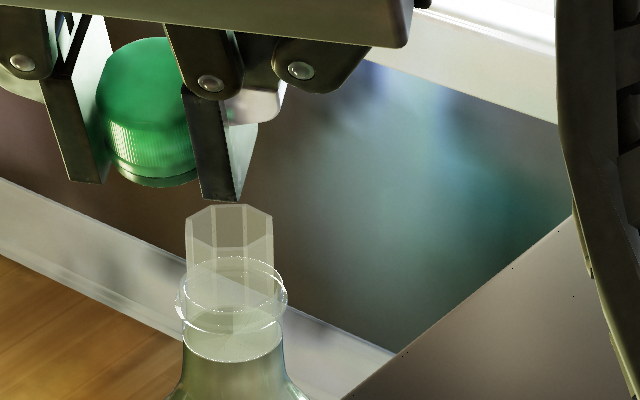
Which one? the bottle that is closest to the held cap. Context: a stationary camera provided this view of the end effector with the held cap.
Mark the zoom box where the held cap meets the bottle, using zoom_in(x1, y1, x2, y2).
zoom_in(0, 0, 380, 380)
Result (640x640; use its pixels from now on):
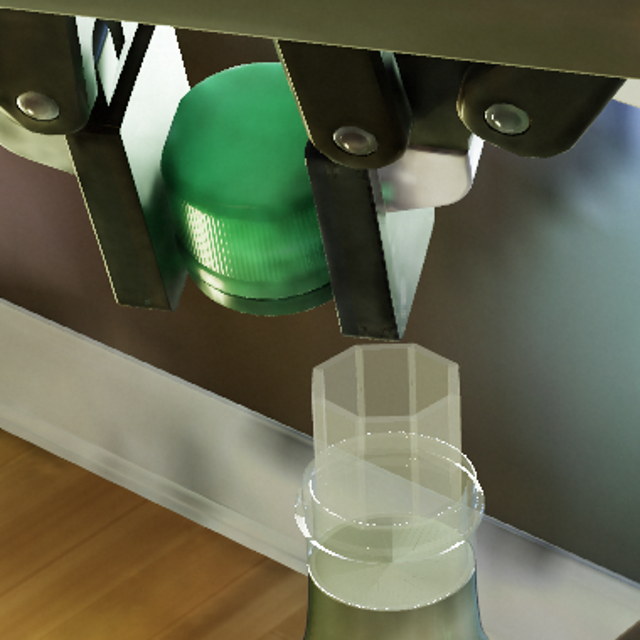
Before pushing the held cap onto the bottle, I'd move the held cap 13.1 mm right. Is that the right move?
Not yet. Tilt the held cap's back end 5° right and 22° farther from the camera, pivoting on its bottom. Then make that move, and slide it straight on.
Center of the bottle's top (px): (385, 382)
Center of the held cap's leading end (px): (279, 238)
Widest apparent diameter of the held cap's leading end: 197 px
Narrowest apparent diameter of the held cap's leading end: 151 px
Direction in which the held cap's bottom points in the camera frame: [0.05, 0.60, 0.80]
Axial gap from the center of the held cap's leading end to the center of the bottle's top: 22.7 mm
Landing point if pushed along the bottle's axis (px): (287, 387)
